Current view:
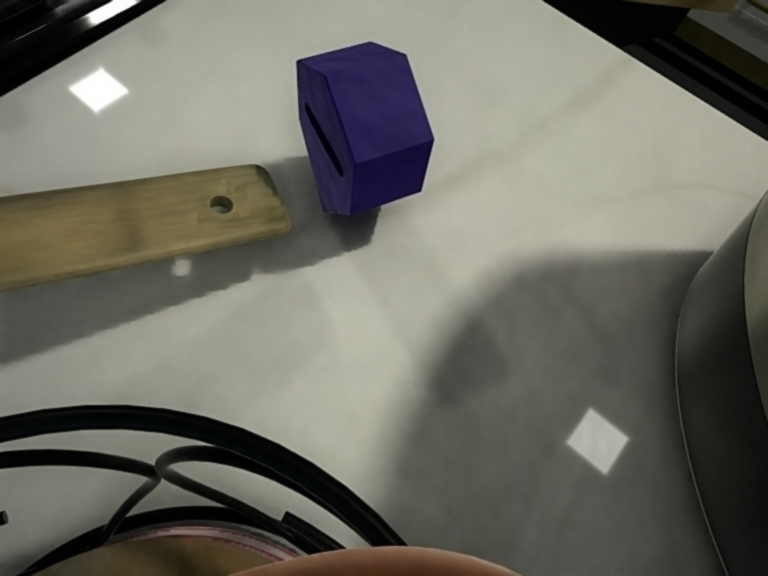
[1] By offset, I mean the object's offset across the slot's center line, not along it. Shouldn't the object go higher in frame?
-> Yes
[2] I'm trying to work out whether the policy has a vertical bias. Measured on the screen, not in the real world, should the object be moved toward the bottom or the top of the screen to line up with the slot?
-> Top
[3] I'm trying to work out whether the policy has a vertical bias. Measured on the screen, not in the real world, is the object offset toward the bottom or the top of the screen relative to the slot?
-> Bottom
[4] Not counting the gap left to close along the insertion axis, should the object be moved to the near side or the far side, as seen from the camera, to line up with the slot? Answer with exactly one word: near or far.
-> near
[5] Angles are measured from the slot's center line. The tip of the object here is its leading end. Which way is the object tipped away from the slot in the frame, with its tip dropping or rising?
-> dropping
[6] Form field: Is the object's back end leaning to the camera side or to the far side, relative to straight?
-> The back end leans 13° to the camera side.
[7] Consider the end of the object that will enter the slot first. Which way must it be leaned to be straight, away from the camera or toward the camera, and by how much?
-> Toward the camera, 13°
